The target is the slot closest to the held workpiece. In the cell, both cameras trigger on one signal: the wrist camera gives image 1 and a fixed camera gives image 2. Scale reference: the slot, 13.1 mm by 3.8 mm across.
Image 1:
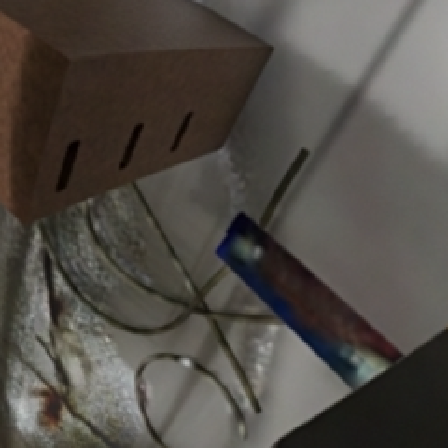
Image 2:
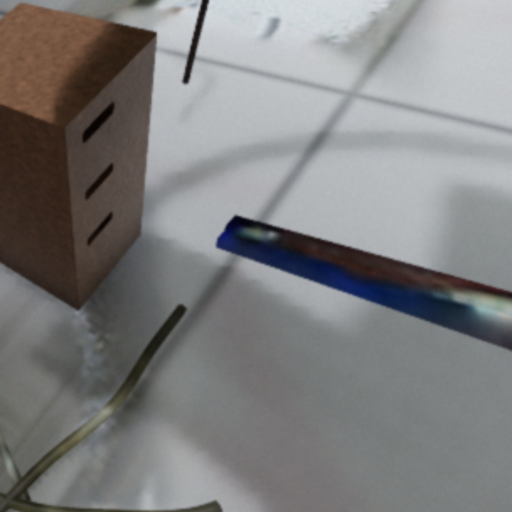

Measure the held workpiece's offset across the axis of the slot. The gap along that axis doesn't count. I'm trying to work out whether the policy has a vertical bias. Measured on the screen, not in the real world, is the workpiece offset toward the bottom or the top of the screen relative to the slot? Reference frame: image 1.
Bottom

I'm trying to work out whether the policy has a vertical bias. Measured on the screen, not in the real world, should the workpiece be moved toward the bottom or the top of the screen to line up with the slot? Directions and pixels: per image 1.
Top

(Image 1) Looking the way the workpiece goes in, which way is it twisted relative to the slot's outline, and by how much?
Clockwise, 14.6°

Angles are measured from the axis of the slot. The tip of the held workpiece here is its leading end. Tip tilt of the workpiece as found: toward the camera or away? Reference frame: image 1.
As found, the tip is tilted 8.3° away from the camera.

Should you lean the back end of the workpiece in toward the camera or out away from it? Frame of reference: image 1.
away

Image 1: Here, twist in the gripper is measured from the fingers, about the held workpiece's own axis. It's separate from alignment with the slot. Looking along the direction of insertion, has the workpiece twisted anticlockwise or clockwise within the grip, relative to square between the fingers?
clockwise

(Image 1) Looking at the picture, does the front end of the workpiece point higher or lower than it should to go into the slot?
higher

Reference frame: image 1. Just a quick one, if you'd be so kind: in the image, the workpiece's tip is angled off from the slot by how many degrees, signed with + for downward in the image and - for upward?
-4.7°

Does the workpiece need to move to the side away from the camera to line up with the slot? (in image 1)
Yes

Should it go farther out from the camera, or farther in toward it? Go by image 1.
Farther out from the camera, 1.7 mm.

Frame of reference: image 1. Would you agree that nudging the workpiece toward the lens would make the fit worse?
Yes
